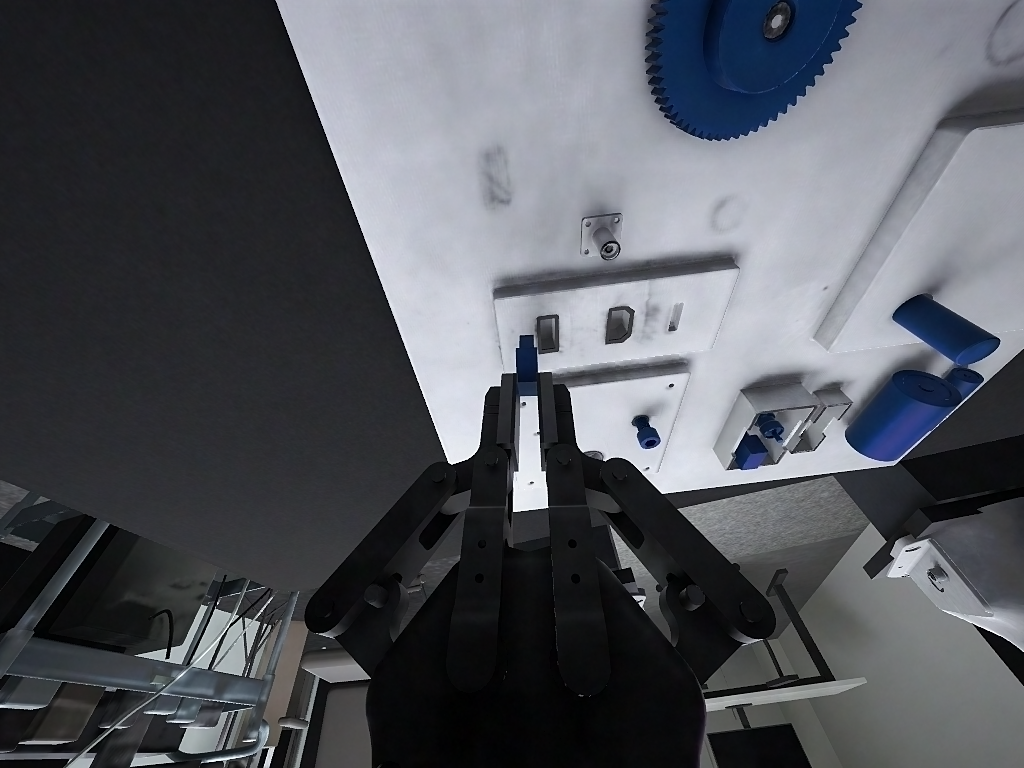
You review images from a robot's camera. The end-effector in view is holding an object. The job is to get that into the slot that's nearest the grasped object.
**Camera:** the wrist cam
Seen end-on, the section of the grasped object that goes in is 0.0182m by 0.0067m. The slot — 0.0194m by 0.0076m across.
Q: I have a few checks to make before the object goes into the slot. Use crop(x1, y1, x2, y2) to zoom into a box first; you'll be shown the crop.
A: crop(480, 300, 580, 400)
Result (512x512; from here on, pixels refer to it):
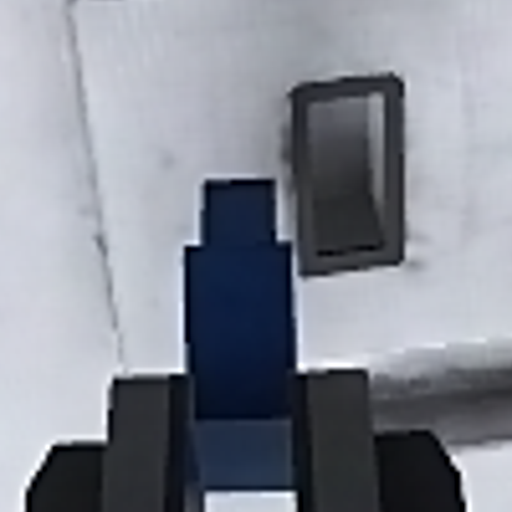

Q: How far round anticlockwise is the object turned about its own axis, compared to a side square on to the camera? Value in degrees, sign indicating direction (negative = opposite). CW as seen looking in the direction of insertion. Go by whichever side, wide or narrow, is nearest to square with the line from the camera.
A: 3

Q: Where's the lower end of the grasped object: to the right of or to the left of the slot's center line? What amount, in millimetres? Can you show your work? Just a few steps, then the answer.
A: Leading end at [243, 252], slot at [348, 178]
Gap along the axis ≈ 10.7 mm
Pushed straight in, it lands at [231, 185]
Its miss has a component of 115.8 px to the left
Scale that way ≈ 10.06 px/mm
Offset = 115.8 / 10.06 = 11.5 mm
Answer: left, 11.5 mm

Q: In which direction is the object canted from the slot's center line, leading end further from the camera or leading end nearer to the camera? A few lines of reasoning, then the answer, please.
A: Leading end at [243, 252]
20 mm back along its center line: [244, 406]
If it were straight, that would be at [269, 393]
The difference has a component of 9.0 px further from the camera
At about 8.24 px/mm, that's 9.0 / 8.24 = 1.1 mm
Its rear end leans asin(1.1 / 20) = 3° that way, so its leading end points nearer to the camera
Answer: nearer

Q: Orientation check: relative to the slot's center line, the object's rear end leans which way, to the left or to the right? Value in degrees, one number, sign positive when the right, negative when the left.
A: -7

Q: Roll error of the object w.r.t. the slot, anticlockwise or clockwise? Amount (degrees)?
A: 0°

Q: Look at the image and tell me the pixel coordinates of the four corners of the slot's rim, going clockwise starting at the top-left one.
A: [306, 102], [385, 92], [387, 249], [314, 258]

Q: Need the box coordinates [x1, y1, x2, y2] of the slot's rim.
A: [306, 92, 387, 258]

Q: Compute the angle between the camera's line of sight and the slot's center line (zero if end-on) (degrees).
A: 38°

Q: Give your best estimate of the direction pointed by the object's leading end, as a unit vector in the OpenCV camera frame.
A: [0.03, -0.75, 0.66]
